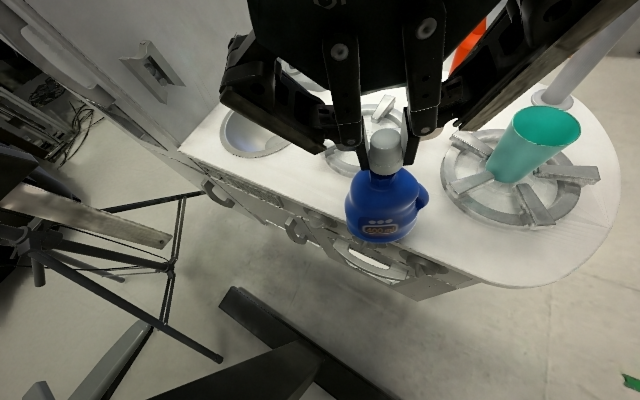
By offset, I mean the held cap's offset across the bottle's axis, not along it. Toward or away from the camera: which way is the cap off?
Away from the camera
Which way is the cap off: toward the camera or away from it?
Away from the camera, 3.4 mm.
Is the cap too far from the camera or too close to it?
Too far from the camera, by 3.4 mm.
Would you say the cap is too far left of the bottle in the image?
No
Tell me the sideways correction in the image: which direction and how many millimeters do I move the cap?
Left, 1.6 mm
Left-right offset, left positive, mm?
-1.6 mm
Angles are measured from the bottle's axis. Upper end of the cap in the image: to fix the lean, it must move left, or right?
right
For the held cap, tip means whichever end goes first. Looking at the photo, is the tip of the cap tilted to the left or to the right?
To the right.
